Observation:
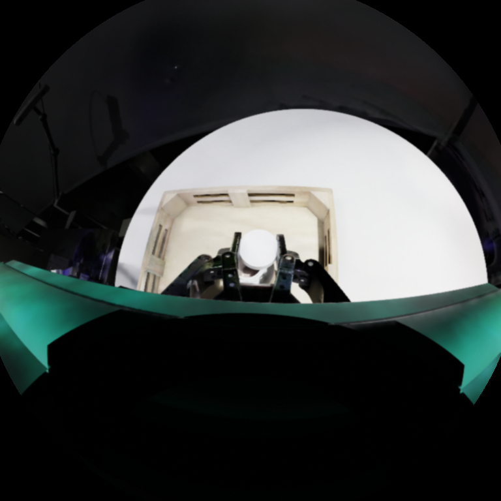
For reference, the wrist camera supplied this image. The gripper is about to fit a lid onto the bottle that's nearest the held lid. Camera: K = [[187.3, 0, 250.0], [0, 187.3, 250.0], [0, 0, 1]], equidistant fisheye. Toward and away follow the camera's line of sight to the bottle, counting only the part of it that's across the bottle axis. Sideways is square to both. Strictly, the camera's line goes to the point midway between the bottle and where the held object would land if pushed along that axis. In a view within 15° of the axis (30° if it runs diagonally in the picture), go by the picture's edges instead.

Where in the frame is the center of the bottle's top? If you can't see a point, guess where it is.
[247, 262]
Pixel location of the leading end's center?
[258, 250]
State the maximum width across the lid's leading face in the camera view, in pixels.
39
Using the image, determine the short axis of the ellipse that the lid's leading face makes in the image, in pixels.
36
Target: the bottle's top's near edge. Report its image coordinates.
[254, 277]
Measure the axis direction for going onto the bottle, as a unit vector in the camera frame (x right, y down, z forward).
[0.16, 0.32, 0.93]
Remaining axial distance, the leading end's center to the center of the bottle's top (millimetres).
Unclear from this far: roughly 2 to 23 mm. A closer look would settle it.
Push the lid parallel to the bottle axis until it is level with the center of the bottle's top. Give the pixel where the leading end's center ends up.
[259, 252]
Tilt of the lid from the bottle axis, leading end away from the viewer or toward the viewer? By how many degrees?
4 deg away
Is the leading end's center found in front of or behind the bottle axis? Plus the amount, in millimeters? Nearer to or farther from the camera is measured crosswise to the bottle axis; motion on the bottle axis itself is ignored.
4.0 mm behind
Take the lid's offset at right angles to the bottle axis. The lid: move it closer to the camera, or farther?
Closer
